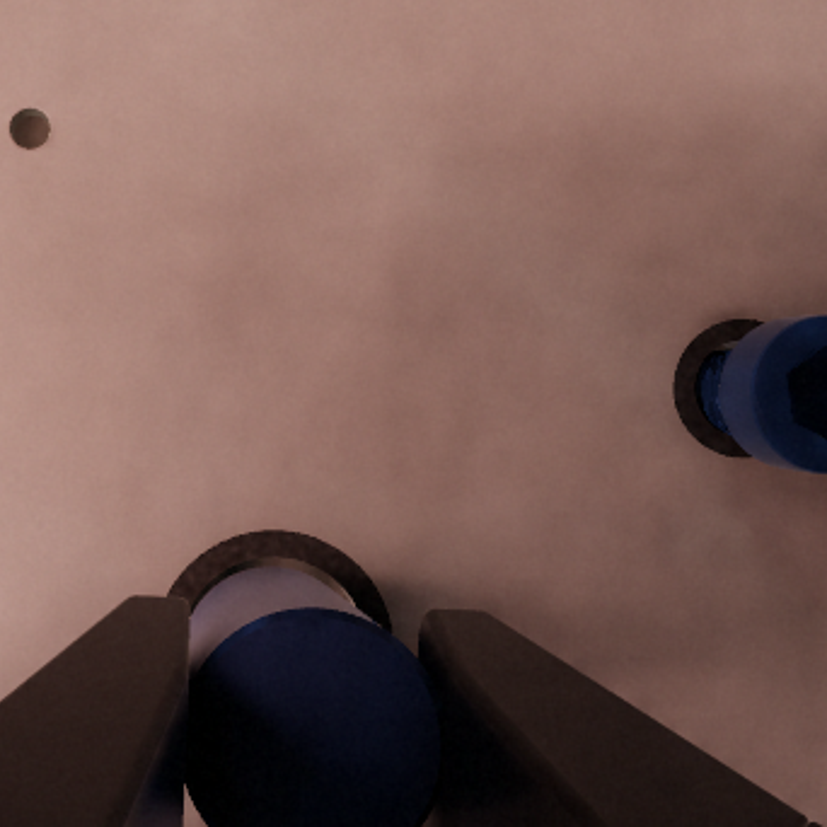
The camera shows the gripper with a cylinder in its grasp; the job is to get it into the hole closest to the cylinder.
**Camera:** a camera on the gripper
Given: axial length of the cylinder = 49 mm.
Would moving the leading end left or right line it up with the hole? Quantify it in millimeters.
right, 0.5 mm
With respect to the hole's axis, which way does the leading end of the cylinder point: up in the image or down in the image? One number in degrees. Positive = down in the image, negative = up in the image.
4
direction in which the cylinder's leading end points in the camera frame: [0.04, 0.09, 1.00]
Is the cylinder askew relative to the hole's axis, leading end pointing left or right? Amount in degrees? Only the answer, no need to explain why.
right, 1°
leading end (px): (271, 655)
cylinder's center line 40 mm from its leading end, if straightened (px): (320, 764)
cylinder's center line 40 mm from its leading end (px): (304, 720)
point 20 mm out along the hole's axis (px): (294, 694)
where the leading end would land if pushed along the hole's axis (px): (268, 649)
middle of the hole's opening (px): (273, 651)
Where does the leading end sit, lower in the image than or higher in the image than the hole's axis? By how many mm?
higher, 0.1 mm
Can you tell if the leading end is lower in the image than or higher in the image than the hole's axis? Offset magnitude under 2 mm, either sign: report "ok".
ok
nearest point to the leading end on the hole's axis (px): (276, 657)
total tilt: 4°
